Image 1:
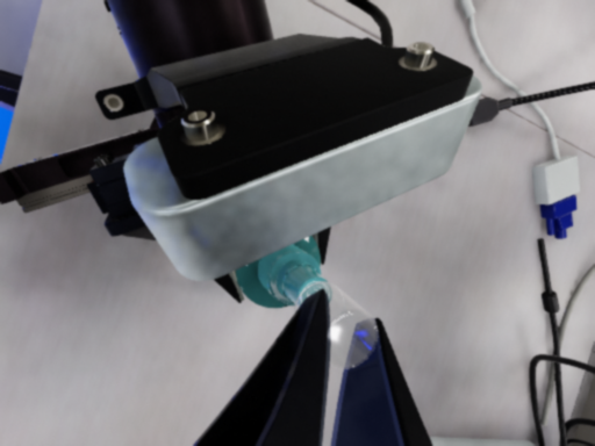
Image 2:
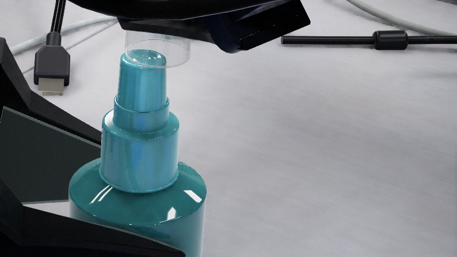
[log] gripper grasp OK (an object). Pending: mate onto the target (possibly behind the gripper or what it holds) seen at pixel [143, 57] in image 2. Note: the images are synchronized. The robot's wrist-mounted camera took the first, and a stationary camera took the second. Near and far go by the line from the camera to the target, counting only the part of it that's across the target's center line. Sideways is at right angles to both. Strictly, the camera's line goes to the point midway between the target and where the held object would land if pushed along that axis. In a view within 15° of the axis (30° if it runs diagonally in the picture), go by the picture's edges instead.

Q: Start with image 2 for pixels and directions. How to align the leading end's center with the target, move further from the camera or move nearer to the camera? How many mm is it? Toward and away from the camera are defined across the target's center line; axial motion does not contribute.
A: nearer, 0.2 mm
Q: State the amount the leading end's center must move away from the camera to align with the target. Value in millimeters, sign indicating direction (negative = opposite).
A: -0.2
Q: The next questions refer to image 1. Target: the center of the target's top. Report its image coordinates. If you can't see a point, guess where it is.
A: (315, 296)
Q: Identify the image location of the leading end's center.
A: (320, 307)
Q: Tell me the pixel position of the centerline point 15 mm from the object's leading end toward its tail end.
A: (336, 325)
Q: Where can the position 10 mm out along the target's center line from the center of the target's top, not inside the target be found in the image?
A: (326, 305)
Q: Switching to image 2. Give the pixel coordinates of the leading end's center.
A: (157, 53)
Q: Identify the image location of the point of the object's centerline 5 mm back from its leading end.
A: (158, 39)
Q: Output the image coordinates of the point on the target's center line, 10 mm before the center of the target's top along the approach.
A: (144, 28)
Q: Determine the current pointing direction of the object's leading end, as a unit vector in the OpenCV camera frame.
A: [-0.09, 0.86, 0.50]
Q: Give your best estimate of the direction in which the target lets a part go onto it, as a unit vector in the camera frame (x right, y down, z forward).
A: [-0.08, 0.87, 0.48]
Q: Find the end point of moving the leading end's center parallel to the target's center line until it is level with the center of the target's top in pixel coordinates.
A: (157, 58)
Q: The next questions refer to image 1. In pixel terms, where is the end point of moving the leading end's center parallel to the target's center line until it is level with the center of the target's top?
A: (318, 306)
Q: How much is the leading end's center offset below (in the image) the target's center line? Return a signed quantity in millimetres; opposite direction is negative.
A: 2.1
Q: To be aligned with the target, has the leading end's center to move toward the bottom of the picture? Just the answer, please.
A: no
